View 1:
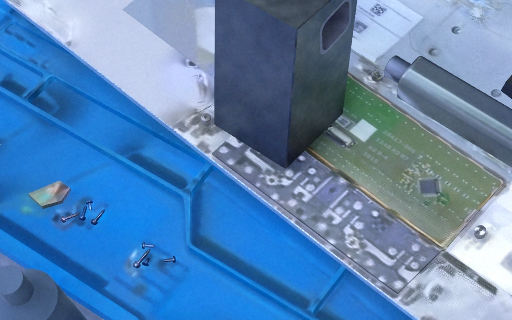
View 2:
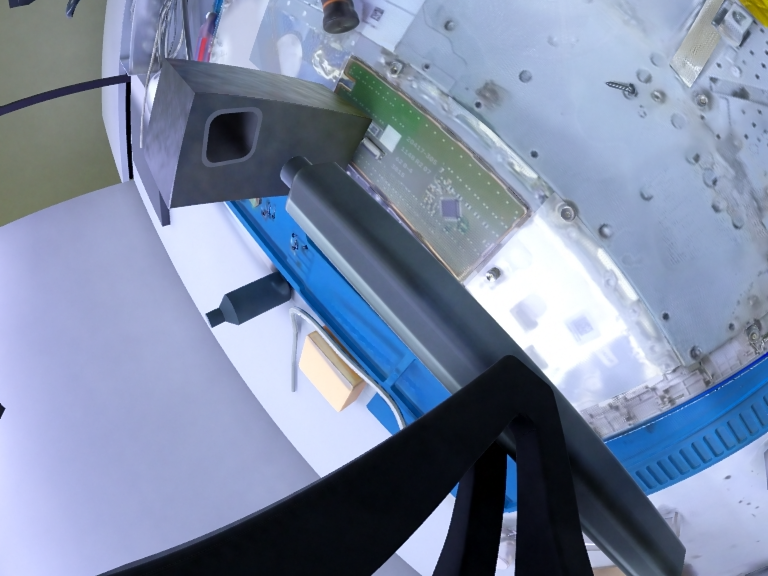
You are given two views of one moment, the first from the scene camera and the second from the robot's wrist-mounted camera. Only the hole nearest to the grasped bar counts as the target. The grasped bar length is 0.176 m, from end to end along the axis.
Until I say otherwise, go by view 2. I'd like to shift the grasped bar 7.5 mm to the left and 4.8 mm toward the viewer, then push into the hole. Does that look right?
Yes. It's already straight, so go ahead.
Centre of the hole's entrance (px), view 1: (335, 26)
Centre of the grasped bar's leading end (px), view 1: (390, 65)
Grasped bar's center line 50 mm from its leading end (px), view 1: (492, 126)
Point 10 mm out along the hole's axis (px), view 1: (355, 36)
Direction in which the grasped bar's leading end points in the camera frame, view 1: [-0.77, -0.52, 0.37]
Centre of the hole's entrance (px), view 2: (231, 137)
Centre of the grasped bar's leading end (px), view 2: (293, 168)
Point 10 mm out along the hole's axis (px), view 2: (244, 151)
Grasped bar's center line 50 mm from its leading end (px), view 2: (407, 286)
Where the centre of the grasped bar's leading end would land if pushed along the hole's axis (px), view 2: (255, 129)
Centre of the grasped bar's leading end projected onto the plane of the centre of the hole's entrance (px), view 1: (338, 36)
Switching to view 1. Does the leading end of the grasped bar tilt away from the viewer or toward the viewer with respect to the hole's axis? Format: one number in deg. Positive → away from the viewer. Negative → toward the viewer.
-1
